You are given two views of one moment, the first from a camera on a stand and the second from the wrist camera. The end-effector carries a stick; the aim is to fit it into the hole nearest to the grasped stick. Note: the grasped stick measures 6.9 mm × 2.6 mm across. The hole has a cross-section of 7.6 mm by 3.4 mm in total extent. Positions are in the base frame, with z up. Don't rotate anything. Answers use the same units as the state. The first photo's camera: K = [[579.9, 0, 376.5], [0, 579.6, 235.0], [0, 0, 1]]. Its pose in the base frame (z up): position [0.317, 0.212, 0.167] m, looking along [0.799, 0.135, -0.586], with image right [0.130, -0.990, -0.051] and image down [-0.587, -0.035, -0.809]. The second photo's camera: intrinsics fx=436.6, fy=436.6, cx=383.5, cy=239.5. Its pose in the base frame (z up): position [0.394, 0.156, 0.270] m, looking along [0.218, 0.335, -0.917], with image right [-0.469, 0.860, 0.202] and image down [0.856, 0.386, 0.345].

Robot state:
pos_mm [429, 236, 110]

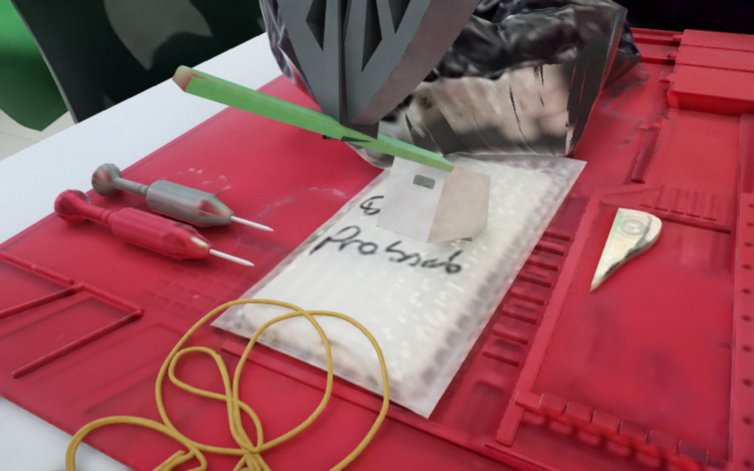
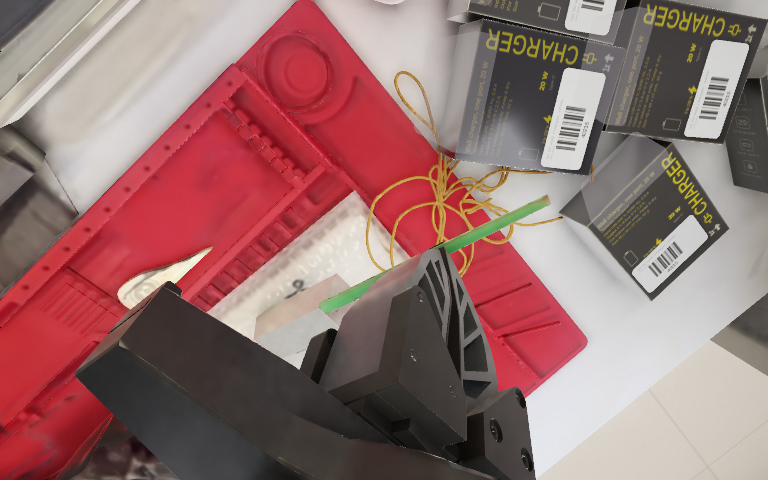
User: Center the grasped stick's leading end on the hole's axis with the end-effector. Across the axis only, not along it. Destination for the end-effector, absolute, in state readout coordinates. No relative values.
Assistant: [428, 244, 104]
